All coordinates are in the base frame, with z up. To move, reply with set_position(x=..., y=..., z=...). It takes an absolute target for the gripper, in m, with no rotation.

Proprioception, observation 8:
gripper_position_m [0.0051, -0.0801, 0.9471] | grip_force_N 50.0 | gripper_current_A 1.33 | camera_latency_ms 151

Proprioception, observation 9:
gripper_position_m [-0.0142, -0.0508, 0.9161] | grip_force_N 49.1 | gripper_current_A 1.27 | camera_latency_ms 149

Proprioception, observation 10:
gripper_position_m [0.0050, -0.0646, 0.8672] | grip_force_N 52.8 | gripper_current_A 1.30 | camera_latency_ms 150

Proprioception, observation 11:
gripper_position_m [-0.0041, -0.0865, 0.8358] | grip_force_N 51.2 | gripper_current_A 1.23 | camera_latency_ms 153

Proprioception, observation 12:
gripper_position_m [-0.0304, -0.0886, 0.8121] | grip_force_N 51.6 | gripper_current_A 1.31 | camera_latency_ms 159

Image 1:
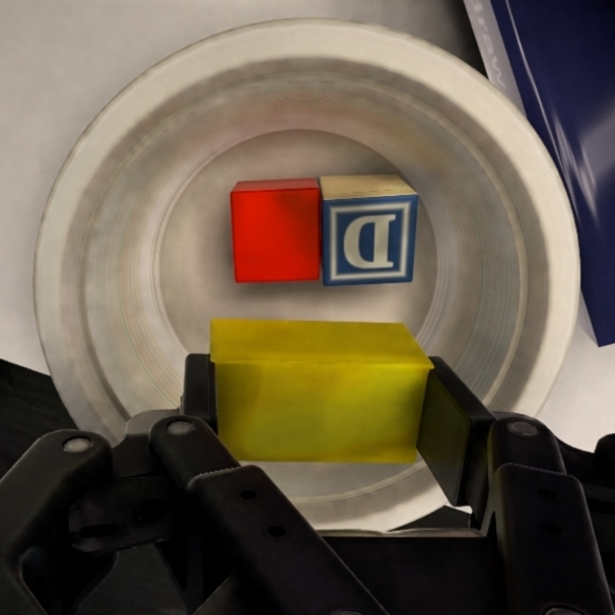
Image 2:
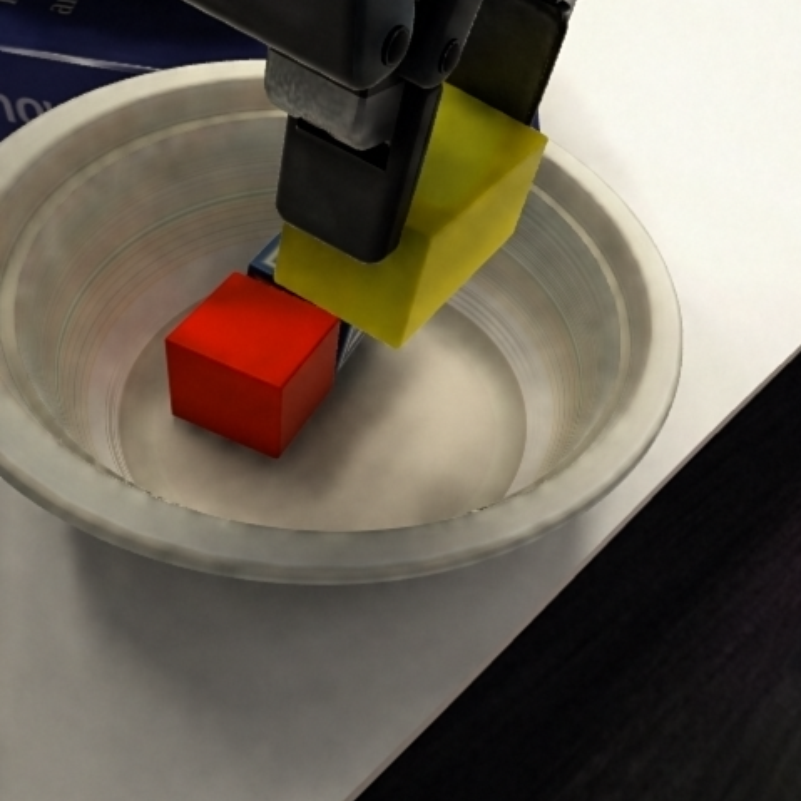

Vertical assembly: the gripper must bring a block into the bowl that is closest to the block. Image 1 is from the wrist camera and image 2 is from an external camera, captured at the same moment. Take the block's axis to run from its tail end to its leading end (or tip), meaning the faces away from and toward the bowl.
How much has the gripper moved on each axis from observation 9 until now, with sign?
[-0.0162, -0.0378, -0.1040]
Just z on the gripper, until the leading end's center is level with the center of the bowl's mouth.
set_position(x=-0.0304, y=-0.0886, z=0.8067)
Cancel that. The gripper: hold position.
set_position(x=-0.0304, y=-0.0886, z=0.8121)
